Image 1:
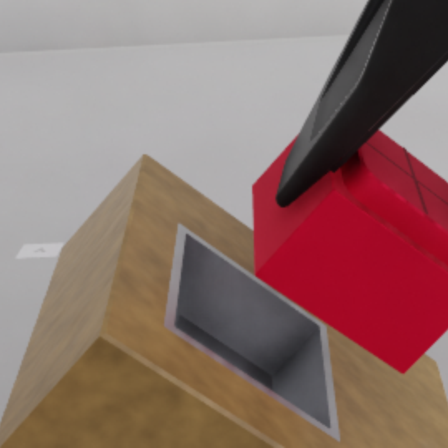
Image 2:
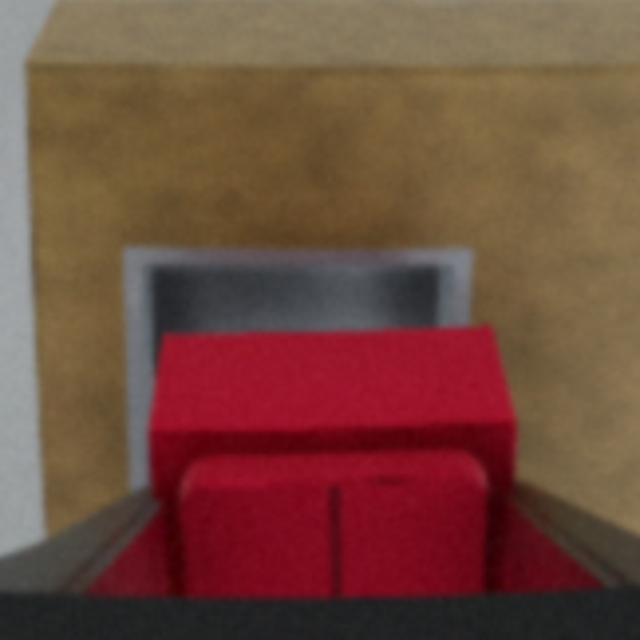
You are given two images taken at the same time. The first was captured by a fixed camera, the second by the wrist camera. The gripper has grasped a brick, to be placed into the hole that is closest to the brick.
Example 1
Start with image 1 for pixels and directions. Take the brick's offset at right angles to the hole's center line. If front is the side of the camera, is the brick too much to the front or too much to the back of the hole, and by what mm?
Too much to the back, 1.3 mm.
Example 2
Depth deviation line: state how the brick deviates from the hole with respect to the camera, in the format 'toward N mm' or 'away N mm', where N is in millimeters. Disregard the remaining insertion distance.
away 1.3 mm
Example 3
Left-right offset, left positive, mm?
-2.9 mm
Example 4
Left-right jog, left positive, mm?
2.9 mm
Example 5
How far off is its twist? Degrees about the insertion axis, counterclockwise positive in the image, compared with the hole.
+2
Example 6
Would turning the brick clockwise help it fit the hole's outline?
Yes.
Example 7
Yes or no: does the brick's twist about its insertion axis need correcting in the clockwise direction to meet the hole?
Yes
